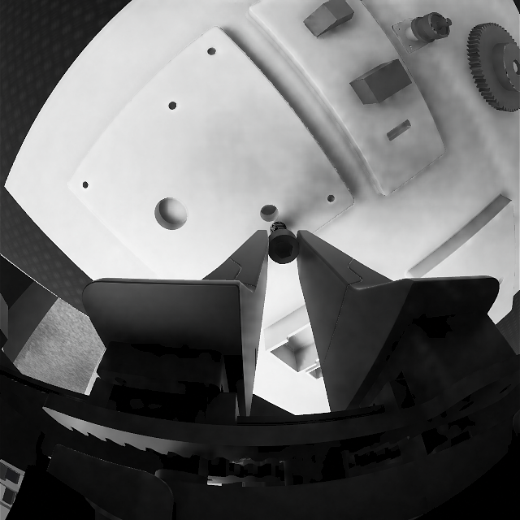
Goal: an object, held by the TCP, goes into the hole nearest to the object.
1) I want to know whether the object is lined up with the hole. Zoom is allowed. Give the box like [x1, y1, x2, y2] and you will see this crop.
[240, 180, 340, 280]
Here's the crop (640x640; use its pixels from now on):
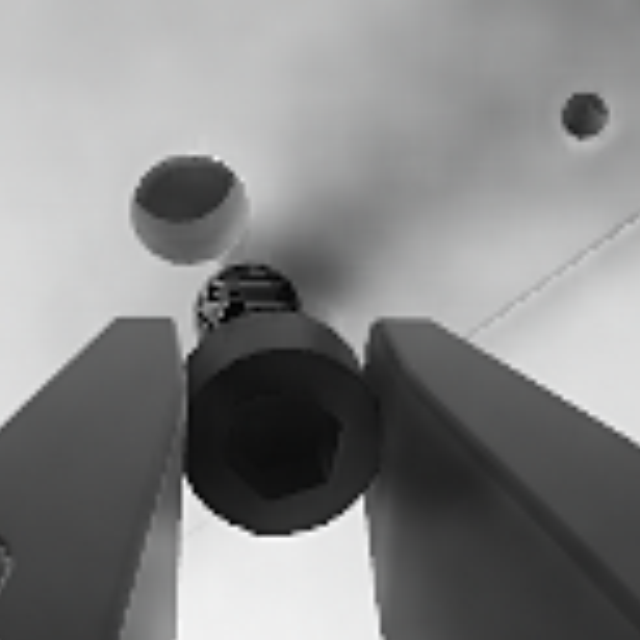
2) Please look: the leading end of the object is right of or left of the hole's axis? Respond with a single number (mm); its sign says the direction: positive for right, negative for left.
2
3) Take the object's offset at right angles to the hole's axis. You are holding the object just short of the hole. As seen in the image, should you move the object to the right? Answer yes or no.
No
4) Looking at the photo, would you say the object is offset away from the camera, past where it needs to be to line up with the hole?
Yes
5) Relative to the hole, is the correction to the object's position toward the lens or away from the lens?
Toward the lens
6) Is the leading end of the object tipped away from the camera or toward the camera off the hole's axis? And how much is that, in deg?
away, 7°
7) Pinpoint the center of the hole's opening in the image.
(190, 210)
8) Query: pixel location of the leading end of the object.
(246, 312)
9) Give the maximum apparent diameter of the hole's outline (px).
116 px
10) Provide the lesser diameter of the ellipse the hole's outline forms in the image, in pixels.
108 px
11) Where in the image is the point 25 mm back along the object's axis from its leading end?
(278, 427)
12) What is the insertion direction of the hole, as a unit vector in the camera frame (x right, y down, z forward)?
[-0.06, -0.50, 0.86]
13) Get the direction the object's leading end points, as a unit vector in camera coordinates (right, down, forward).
[-0.02, -0.41, 0.91]
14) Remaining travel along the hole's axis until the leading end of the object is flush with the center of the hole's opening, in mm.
2 mm
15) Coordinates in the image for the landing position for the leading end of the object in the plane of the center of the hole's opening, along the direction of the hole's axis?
(243, 302)
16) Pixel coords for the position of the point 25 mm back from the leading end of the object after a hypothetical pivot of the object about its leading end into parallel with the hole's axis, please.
(292, 466)
